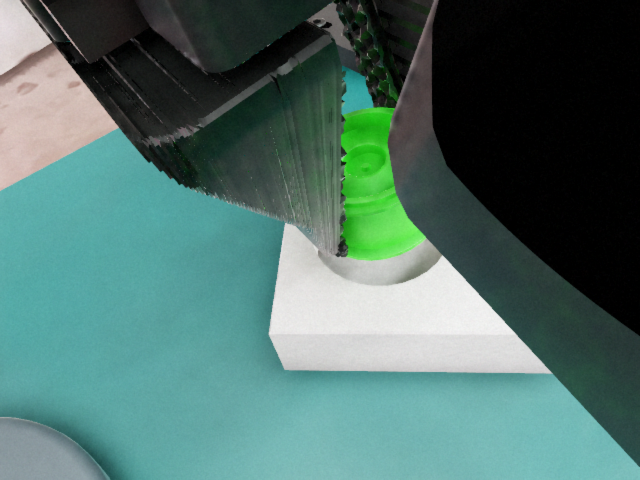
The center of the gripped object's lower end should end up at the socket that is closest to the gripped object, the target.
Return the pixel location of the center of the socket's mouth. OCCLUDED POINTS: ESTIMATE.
(379, 228)
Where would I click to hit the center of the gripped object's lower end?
(377, 209)
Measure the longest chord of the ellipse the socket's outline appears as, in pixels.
137 px
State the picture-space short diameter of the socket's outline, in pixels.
104 px
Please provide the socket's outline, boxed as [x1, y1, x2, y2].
[312, 181, 449, 285]
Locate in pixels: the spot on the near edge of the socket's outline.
(381, 286)
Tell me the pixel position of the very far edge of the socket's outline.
(377, 181)
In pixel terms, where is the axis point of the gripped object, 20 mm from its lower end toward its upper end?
(363, 157)
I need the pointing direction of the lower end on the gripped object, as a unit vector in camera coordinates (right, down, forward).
[0.27, 0.57, 0.78]
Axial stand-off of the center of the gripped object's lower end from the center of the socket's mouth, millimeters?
7.8 mm
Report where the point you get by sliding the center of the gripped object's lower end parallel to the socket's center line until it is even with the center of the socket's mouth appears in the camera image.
(378, 228)
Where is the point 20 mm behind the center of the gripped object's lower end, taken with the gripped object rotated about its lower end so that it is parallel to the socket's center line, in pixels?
(375, 152)
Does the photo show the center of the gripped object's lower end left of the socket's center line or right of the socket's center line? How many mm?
left, 0.2 mm
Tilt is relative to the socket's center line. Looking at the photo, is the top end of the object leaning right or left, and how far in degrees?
Left, 8°
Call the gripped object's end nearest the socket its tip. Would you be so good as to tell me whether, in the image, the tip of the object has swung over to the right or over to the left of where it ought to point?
It has swung 8° over to the right.
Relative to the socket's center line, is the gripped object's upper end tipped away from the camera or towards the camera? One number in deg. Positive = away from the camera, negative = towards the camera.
-3
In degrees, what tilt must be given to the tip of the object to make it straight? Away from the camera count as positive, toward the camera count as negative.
-3°
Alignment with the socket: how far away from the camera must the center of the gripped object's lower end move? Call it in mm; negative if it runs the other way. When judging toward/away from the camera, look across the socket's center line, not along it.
-0.1
